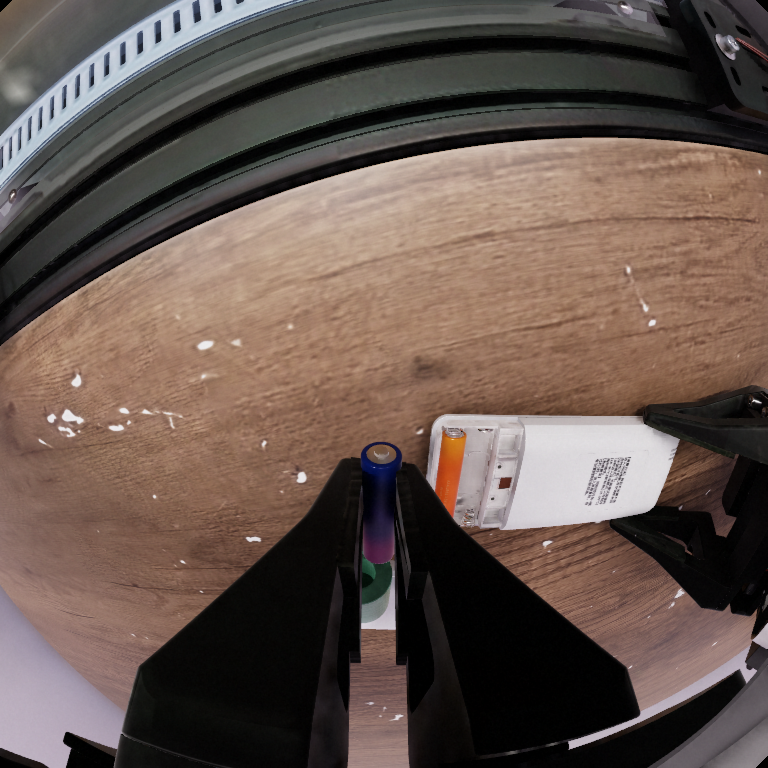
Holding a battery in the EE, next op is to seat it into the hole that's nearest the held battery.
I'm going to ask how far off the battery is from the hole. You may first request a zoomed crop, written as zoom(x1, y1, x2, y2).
zoom(290, 480, 450, 640)
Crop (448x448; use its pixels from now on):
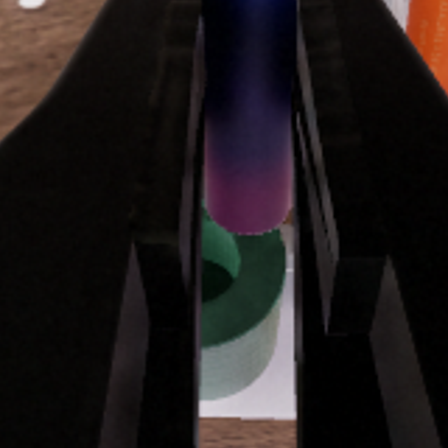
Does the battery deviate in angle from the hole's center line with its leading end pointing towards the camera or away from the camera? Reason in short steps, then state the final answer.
Leading end at (247, 201)
30 mm back along its center line: (253, 31)
If it were straight, that would be at (250, 84)
The difference has a component of 56.7 px away from the camera
At about 9.18 px/mm, that's 56.7 / 9.18 = 6.2 mm
Its tail end leans asin(6.2 / 30) = 12° that way, so its leading end points towards the camera
Final answer: Towards
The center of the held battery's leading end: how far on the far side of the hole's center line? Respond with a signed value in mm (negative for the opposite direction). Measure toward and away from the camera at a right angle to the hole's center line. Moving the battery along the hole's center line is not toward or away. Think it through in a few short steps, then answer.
Leading end at (247, 201), hole at (191, 260)
Gap along the axis ≈ 10.2 mm
Pushed straight in, it lands at (247, 230)
Its miss has a component of 27.6 px away from the camera
Scale that way ≈ 7.37 px/mm
Offset = 27.6 / 7.37 = 3.7 mm
Final answer: +3.7
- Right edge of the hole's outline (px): (239, 258)
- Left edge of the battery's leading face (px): (203, 203)
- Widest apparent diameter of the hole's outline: 95 px
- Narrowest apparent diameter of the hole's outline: 86 px
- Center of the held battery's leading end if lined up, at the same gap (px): (188, 233)
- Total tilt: 12°
